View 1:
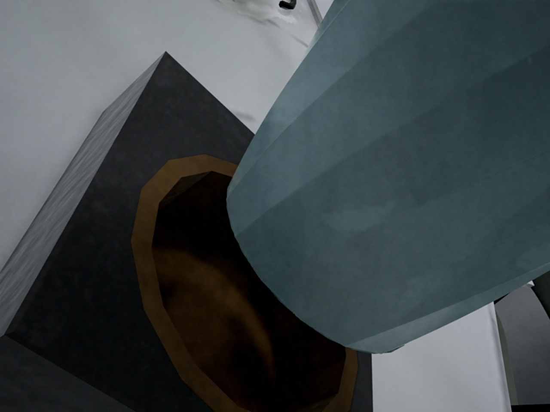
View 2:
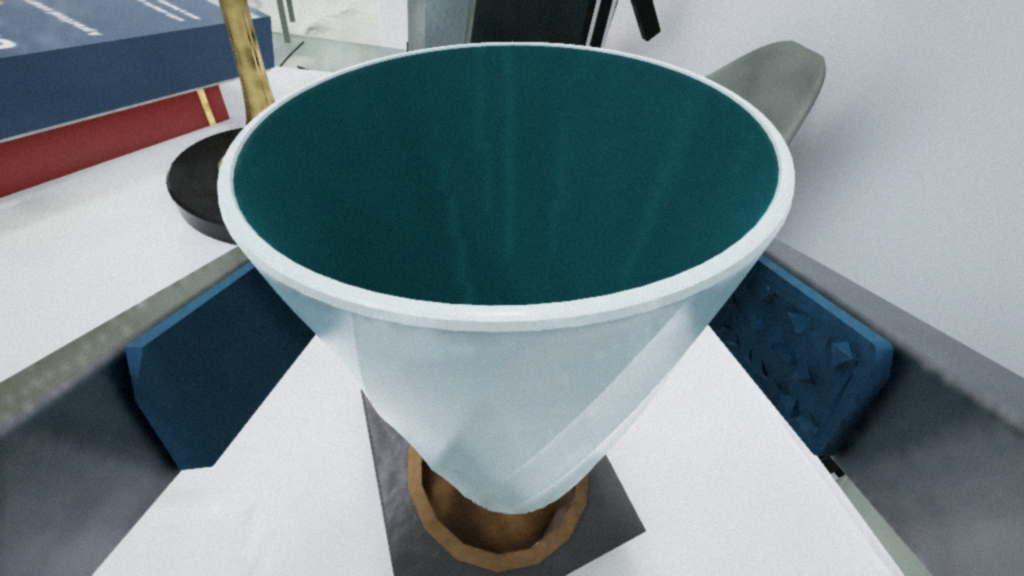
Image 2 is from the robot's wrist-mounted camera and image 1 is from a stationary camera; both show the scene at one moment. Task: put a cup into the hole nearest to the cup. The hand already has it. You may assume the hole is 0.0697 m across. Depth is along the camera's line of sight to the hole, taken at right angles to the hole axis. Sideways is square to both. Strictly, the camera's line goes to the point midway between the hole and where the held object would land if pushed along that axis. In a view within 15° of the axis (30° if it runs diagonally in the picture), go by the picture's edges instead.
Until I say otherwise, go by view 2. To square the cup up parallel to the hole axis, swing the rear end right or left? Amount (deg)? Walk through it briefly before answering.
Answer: Leading end at [513, 432]
50 mm back along its center line: [511, 367]
If it were straight, that would be at [547, 372]
The difference has a component of 32.7 px left
At about 3.26 px/mm, that's 32.7 / 3.26 = 10.0 mm
Its rear end leans asin(10.0 / 50) = 12° that way, so its leading end points right
=> 12 degrees right
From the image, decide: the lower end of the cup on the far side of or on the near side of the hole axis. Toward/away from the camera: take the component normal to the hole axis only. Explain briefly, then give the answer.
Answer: View 2: leading end at [513, 432], hole at [501, 457]
View 1: leading end at [325, 249], hole at [261, 286]
Let g be the gap along the axis, d the offset away from view 2's camera, and s the offset to the right in view 2
s ≈ -1.1 mm
In view 2 it looks 10.3 mm out along the axis: 0.35 g + 0.94 d + 0.01 s = 10.3
In view 1 it looks 18.4 mm out along the axis: 0.82 g + 0.55 d - 0.16 s = 18.4
Solving: g = 19.8 mm, d = 3.6 mm
=> Far side
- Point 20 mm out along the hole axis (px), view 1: [319, 253]
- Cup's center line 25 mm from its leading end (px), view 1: [394, 181]
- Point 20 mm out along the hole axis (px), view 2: [511, 441]
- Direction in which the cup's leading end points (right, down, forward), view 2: [0.01, 0.68, 0.73]
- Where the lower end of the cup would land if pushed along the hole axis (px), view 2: [503, 449]
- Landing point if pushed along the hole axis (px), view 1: [267, 282]
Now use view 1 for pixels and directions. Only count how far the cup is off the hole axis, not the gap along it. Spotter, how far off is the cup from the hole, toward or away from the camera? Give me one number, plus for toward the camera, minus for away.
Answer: -3.7 mm
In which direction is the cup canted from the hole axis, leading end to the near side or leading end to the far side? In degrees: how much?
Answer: 2 degrees to the far side
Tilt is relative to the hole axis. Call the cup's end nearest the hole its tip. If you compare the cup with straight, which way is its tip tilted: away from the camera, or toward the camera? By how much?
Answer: Away from the camera, 2 degrees
